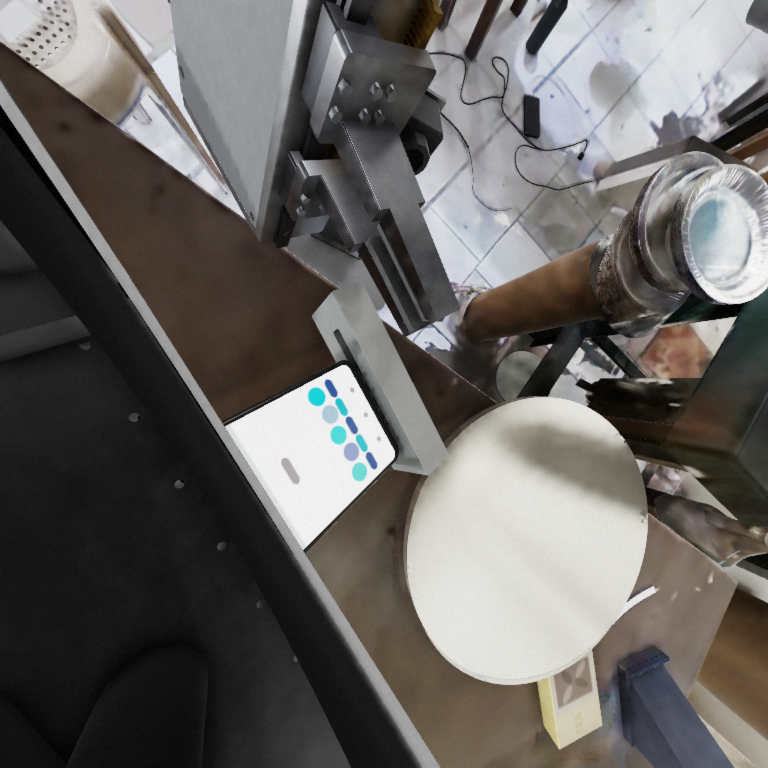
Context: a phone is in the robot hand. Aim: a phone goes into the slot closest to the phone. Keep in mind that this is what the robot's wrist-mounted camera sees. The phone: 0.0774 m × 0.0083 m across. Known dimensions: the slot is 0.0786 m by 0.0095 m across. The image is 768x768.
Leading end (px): (374, 406)
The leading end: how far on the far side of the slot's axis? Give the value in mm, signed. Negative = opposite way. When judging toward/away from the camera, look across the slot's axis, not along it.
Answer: -1.9
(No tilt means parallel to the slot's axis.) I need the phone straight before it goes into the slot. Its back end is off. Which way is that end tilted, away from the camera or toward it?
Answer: Toward the camera.
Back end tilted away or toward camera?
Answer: toward
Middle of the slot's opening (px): (361, 380)
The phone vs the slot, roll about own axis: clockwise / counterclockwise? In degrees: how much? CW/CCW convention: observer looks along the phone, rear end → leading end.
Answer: Clockwise, 0.3°
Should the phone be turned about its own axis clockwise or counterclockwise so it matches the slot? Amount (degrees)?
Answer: Counterclockwise, 0.3°
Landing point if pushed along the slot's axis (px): (378, 404)
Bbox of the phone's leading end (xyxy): [347, 361, 401, 449]
